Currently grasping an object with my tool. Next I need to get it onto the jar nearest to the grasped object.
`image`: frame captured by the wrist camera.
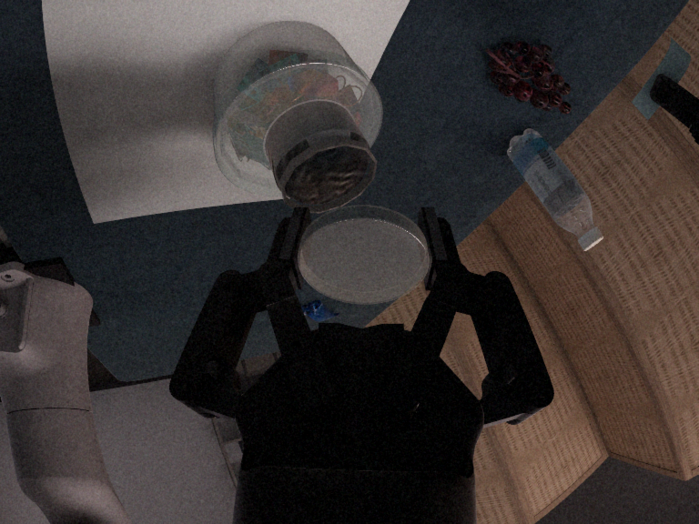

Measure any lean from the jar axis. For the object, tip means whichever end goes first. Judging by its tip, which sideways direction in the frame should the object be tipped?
Left

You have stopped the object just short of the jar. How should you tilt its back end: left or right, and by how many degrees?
Right, 19°

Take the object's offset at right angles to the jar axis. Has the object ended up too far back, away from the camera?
Yes

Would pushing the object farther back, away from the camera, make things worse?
Yes

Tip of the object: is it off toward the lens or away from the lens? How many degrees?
Away from the lens, 22°

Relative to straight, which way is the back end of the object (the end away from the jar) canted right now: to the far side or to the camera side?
Camera side

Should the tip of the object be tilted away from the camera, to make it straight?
No
